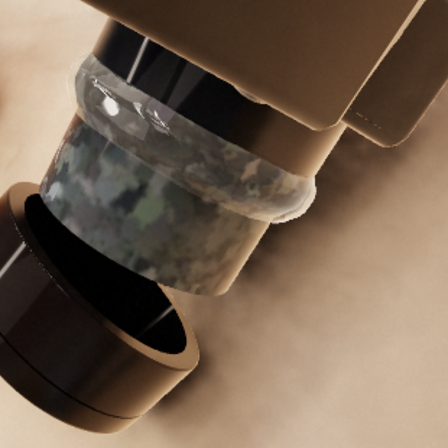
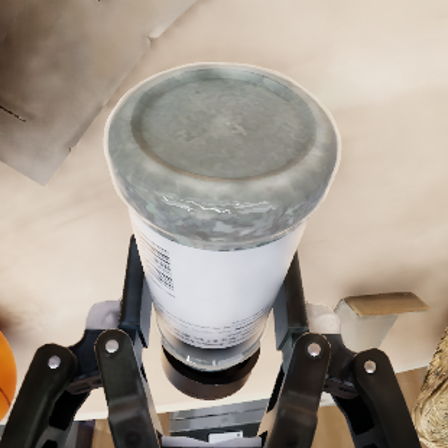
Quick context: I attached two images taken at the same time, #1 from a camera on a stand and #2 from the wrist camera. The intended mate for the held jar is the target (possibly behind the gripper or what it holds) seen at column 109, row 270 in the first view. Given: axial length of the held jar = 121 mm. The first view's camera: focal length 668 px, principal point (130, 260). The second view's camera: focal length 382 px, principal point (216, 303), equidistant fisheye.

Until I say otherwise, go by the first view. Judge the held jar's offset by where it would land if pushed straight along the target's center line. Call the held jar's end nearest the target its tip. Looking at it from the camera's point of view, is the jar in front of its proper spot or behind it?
behind
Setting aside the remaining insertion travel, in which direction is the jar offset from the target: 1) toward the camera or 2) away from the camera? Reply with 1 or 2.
2
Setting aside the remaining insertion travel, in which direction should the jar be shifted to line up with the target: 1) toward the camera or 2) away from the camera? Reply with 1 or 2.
1
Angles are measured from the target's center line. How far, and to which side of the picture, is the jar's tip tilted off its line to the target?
14° to the right
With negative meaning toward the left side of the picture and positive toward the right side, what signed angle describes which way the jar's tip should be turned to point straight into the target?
-14°
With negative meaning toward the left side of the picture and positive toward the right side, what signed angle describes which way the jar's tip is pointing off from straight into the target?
+14°
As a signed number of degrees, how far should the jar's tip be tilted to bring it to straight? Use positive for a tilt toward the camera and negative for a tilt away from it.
+5°
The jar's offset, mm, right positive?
-1.4 mm
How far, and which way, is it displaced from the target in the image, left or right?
1.4 mm left
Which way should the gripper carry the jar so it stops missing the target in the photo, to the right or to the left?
It should carry it to the right.
